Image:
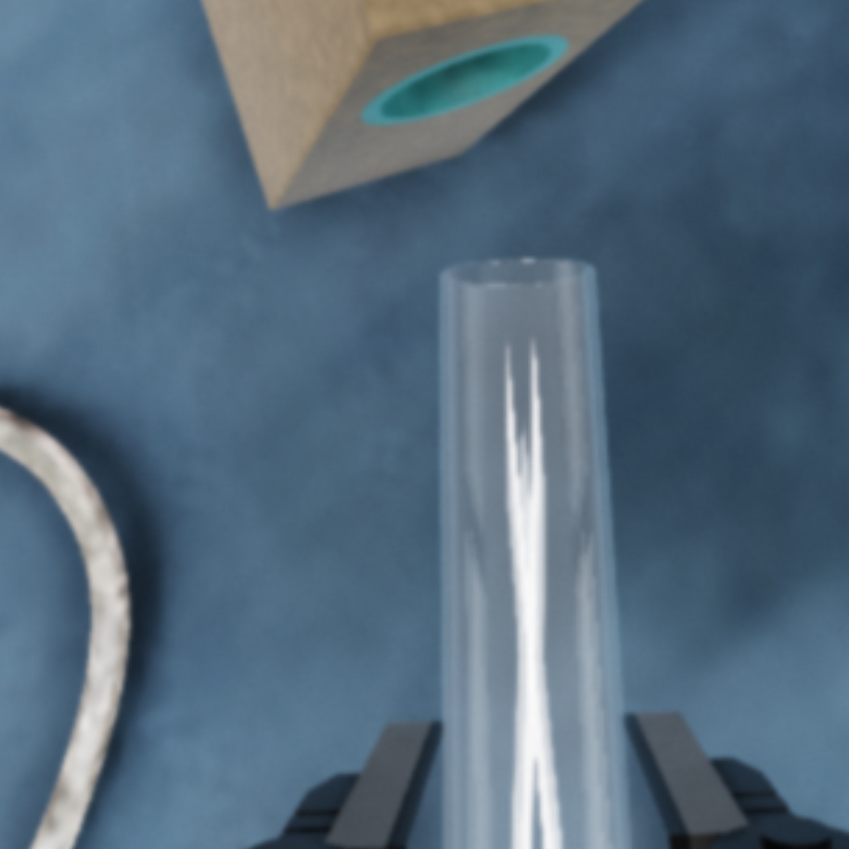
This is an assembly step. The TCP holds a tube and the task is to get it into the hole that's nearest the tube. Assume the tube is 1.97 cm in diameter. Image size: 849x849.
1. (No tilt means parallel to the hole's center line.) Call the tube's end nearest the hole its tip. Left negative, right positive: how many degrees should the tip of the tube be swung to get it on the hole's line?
-18°
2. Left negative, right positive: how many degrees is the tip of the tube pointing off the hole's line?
18°
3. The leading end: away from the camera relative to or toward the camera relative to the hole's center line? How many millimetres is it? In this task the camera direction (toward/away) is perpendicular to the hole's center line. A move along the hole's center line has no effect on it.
13.3 mm away
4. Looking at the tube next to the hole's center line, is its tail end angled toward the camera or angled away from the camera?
Toward
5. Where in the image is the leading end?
(517, 271)
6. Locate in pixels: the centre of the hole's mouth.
(466, 82)
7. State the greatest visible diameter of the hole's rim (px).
182
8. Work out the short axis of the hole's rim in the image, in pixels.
41
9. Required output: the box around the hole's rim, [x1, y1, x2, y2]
[379, 44, 550, 117]
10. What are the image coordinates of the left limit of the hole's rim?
(380, 114)
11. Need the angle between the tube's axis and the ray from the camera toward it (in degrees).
80
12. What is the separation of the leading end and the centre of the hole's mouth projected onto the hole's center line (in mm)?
22.4
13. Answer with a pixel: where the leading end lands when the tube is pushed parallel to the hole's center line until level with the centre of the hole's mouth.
(457, 109)
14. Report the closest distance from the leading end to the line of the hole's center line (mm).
13.4
